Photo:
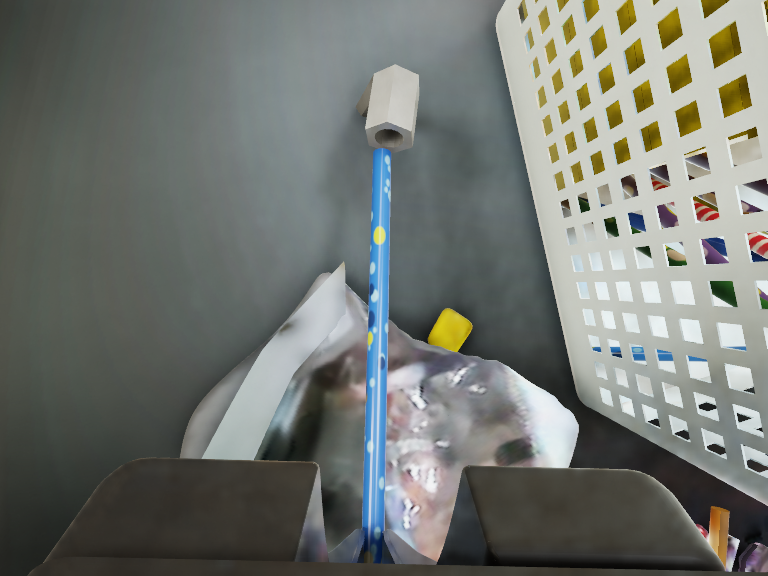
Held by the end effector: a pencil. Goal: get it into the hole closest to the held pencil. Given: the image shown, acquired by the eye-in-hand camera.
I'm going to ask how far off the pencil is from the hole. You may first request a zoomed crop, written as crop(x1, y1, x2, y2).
crop(340, 110, 480, 250)
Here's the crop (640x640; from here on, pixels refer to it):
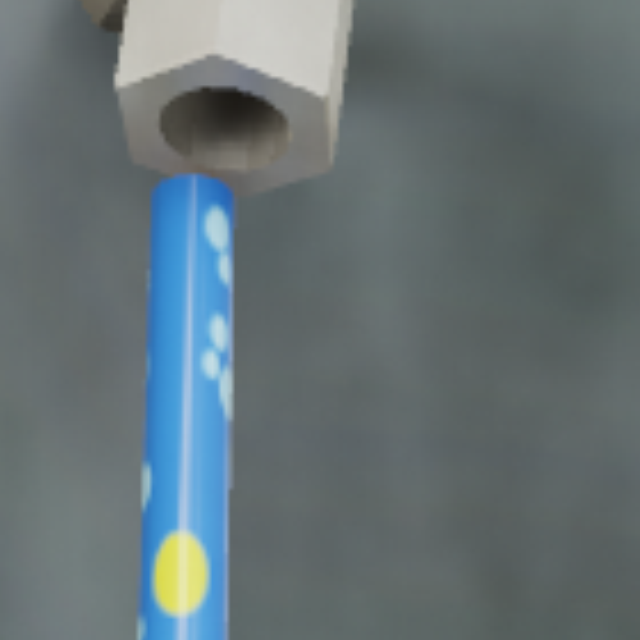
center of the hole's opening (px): (225, 130)
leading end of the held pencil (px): (192, 196)
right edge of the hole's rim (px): (292, 141)
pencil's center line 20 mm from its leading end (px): (187, 412)
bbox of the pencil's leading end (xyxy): [151, 172, 233, 218]
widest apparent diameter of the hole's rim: 135 px
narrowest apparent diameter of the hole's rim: 82 px
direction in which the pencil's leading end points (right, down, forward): [0.02, -0.96, 0.29]
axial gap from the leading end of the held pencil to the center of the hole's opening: 0.5 mm
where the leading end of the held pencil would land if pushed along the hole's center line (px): (193, 190)
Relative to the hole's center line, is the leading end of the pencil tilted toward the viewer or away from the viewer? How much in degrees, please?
1° toward
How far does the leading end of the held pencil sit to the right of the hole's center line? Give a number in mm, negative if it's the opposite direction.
-1.9
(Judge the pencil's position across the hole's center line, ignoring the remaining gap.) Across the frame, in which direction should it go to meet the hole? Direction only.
right
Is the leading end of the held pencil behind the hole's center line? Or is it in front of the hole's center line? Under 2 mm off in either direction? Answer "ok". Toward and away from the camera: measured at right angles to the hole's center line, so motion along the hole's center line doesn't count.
behind
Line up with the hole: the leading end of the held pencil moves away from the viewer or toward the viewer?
toward
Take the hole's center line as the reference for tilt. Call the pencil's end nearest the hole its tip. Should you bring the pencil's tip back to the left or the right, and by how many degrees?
The right, 6°
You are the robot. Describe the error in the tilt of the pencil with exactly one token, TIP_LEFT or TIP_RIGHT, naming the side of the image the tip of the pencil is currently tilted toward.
TIP_LEFT
